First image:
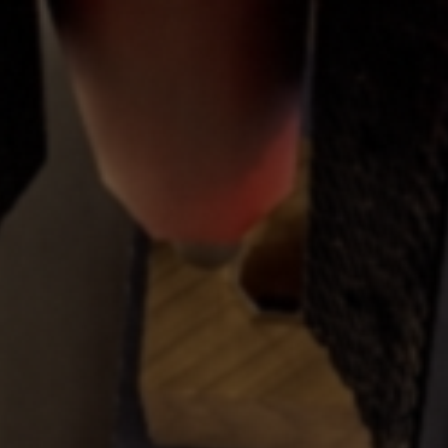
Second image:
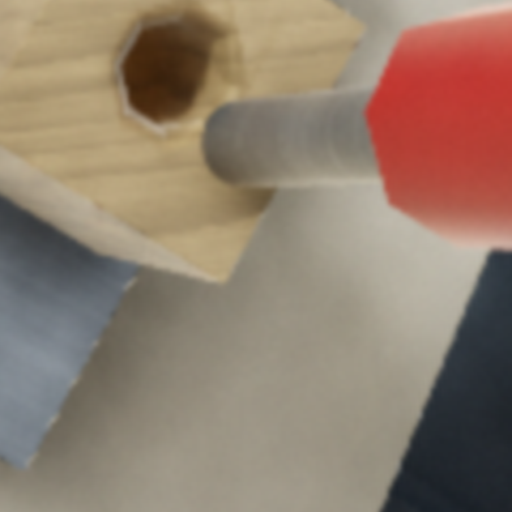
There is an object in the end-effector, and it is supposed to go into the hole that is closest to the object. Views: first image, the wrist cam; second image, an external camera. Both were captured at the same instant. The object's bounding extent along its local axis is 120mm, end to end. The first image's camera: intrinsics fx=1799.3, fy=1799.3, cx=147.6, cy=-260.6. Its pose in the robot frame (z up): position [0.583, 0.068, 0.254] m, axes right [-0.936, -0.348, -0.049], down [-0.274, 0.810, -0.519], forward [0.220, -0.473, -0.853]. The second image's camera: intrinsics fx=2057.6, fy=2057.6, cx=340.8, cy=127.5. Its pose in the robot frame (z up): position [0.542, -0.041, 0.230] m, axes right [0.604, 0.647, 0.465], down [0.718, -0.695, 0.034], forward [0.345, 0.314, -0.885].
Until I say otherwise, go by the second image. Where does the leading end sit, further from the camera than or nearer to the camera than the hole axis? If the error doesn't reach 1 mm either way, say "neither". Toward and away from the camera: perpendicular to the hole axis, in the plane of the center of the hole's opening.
Further
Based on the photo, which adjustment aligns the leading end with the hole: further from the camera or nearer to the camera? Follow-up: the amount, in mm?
Nearer, 6.3 mm
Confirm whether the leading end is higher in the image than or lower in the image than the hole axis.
Lower
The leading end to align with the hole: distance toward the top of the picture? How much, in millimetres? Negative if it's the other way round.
+6.3
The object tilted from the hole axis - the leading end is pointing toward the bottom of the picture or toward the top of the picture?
Down
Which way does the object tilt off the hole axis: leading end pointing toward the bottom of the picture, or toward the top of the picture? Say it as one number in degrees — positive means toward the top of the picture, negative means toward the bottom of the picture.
-4
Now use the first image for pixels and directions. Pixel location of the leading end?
[207, 233]
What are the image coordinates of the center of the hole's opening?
[280, 263]
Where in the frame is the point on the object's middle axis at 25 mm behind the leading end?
[202, 183]
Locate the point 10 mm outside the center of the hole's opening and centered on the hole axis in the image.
[281, 238]
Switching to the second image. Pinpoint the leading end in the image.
[237, 143]
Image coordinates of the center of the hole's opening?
[179, 74]
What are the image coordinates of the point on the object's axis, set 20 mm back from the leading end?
[339, 136]
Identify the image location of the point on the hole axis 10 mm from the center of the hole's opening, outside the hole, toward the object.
[222, 75]
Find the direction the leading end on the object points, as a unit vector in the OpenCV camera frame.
[-0.50, 0.04, 0.87]
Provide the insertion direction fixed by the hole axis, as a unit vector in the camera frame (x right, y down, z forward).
[-0.47, -0.03, 0.88]
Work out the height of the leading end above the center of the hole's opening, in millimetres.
0.6 mm
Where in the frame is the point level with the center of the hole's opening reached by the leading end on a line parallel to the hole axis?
[235, 143]
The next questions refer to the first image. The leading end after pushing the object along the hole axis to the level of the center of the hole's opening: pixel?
[207, 234]
